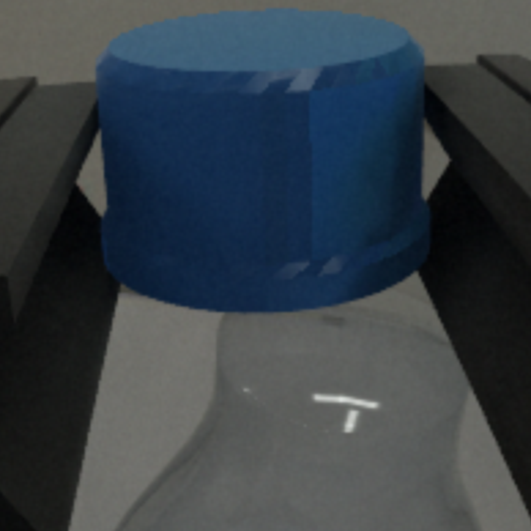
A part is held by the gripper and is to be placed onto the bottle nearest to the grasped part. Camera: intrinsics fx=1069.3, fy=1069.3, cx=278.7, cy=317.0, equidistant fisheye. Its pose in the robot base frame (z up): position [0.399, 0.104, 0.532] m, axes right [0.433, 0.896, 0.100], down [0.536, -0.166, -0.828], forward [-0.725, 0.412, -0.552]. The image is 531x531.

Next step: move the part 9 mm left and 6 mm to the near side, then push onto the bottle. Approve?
No. That move goes the wrong way. Tilt the part's top 8° right and 6° to the near side, pivoting on its bottom. Move the part 9 mm right and 6 mm to the near side. Then slide it straight on.

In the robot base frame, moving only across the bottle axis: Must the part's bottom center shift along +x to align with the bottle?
yes

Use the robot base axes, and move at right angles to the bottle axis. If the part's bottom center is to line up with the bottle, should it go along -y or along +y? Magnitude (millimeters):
5 mm +y

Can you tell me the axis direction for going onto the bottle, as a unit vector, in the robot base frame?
[0.00, 0.00, -1.00]

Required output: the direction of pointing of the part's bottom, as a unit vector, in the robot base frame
[0.16, 0.07, -0.98]

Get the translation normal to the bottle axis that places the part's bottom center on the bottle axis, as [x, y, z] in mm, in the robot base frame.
[9.9, 5.0, 0.0]
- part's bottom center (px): [266, 240]
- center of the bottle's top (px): [347, 347]
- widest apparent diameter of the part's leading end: 327 px
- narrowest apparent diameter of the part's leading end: 129 px
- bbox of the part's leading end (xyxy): [103, 185, 430, 314]
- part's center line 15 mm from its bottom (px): [260, 96]
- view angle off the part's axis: 67°
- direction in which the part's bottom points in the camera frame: [0.03, 0.89, 0.45]

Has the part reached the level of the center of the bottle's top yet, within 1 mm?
no
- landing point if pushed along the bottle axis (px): [259, 303]
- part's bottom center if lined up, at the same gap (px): [357, 284]
